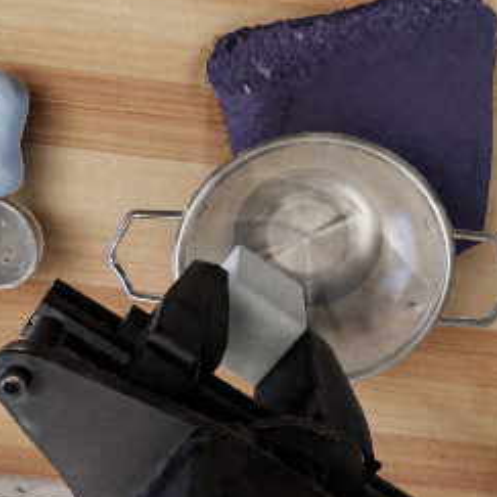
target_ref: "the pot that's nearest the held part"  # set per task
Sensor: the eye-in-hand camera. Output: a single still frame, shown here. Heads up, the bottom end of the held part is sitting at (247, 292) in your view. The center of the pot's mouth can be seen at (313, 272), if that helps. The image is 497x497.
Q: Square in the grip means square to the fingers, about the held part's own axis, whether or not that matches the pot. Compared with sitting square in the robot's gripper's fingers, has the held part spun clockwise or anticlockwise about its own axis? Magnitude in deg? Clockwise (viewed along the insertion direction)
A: clockwise, 1°
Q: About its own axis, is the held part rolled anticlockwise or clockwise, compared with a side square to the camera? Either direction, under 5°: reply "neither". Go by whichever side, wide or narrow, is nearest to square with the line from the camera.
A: clockwise
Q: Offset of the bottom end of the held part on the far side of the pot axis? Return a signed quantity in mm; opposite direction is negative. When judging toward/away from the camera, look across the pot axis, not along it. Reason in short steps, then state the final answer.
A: Leading end at (247, 292), pot at (313, 272)
Gap along the axis ≈ 24.4 mm
Pushed straight in, it lands at (249, 258)
Its miss has a component of 18.5 px nearer to the camera
Scale that way ≈ 2.62 px/mm
Offset = 18.5 / 2.62 = 7.1 mm
Answer: -7.1
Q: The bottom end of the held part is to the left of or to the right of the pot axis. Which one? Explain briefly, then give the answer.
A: Leading end at (247, 292), pot at (313, 272)
Gap along the axis ≈ 24.4 mm
Pushed straight in, it lands at (249, 258)
Its miss has a component of 63.1 px to the left
Scale that way ≈ 2.91 px/mm
Offset = 63.1 / 2.91 = 21.7 mm
Answer: left
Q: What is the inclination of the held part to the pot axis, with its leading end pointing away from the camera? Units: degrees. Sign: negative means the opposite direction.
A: 1
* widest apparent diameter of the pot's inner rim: 261 px
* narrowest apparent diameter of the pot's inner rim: 236 px
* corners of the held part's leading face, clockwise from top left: (239, 241), (303, 285), (256, 340), (192, 299)
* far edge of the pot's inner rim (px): (319, 382)
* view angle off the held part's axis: 28°
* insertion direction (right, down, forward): [0.02, -0.34, 0.94]
